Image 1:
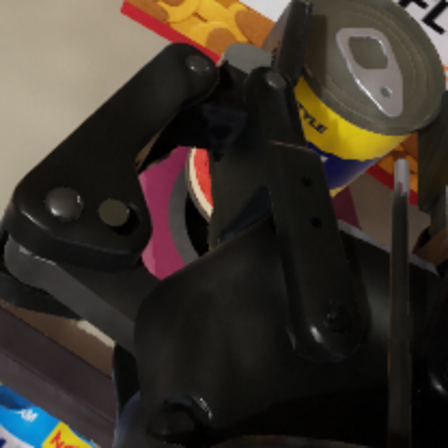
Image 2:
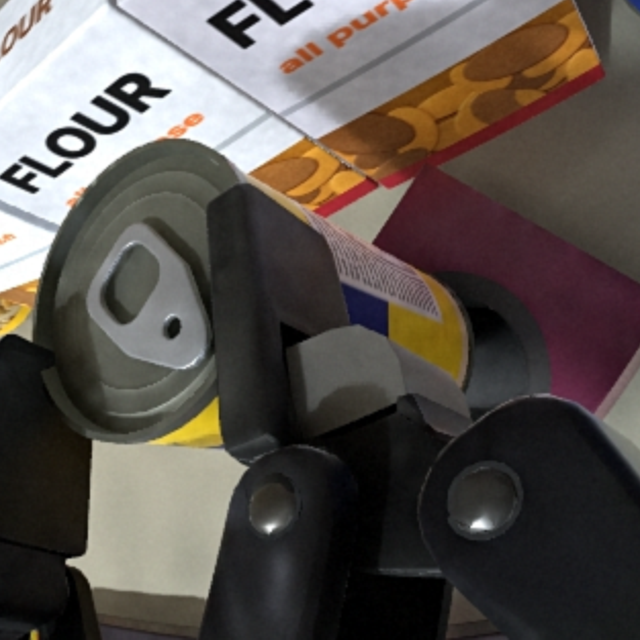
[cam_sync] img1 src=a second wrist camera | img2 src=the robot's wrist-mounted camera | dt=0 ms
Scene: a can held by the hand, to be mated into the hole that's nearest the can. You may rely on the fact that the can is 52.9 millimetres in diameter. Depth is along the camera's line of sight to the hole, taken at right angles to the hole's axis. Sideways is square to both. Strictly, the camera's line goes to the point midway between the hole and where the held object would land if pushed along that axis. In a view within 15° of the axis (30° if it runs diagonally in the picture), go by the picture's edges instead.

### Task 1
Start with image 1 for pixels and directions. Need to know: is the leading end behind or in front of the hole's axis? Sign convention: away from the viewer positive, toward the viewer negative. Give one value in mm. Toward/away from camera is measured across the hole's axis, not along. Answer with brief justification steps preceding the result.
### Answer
Image 1: leading end at (248, 179), hole at (249, 220)
Image 2: leading end at (382, 359), hole at (430, 389)
Let g be the gap along the axis, d the offset away from image 1's camera, and s the offset to the right in image 1
s ≈ -11.6 mm
In image 1 it looks 10.6 mm out along the axis: 0.53 g + 0.85 d + 0.03 s = 10.6
In image 2 it looks -6.5 mm across the axis (down is positive): -0.99 d - 0.16 s = -6.5
Solving: g = 7.1 mm, d = 8.4 mm
Answer: 8.4
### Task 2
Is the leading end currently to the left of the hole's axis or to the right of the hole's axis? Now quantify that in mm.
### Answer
Left, 11.6 mm
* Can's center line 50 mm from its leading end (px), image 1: (306, 119)
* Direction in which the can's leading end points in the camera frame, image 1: [-0.41, 0.53, 0.74]
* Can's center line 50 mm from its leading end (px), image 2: (275, 331)
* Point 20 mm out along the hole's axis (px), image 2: (398, 385)
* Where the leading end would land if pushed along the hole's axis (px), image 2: (393, 362)
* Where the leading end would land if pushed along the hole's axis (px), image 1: (241, 186)
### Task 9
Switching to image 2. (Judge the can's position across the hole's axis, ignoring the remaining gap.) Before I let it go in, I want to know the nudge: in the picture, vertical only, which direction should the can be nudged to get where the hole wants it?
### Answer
Down
